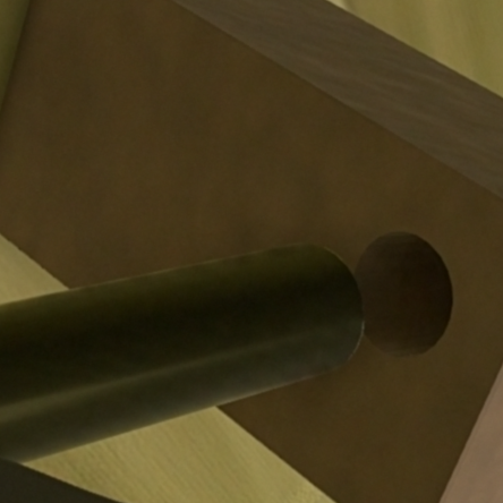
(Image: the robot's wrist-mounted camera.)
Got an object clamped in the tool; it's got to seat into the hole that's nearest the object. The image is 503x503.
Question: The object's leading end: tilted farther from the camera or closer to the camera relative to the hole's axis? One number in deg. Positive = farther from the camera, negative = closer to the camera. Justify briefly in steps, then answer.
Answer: If it were straight, the object would be seen about 40° from end-on
It's seen about 39° from end-on
Its tail end leans 40 - 39 = 1° closer to the camera, so its leading end points farther from the camera
So: +1

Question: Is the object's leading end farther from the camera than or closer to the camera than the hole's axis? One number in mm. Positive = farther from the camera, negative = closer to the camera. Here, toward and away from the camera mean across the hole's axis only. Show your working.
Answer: Leading end at (314,307), hole at (400,294)
Gap along the axis ≈ 17.3 mm
Pushed straight in, it lands at (412,295)
Its miss has a component of 11.7 px closer to the camera
Scale that way ≈ 7.18 px/mm
Offset = 11.7 / 7.18 = 1.6 mm
So: -1.6

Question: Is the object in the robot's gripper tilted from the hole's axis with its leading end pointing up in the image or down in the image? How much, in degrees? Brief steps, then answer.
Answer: Leading end at (314,307)
30 mm back along its center line: (98,367)
If it were straight, that would be at (89,333)
The difference has a component of 35.2 px down in the image
At about 11.76 px/mm, that's 35.2 / 11.76 = 3.0 mm
Its tail end leans asin(3.0 / 30) = 6° that way, so its leading end points up in the image
So: 6° up

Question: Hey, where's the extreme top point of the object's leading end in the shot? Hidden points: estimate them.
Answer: (302,241)

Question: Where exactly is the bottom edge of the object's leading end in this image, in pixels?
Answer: (326,372)

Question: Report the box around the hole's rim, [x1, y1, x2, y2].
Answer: [351, 231, 453, 357]

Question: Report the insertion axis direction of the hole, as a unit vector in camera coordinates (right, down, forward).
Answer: [0.60, -0.11, 0.79]

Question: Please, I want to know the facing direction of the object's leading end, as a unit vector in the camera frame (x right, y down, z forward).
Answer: [0.58, -0.21, 0.79]

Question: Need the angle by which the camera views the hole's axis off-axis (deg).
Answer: 36
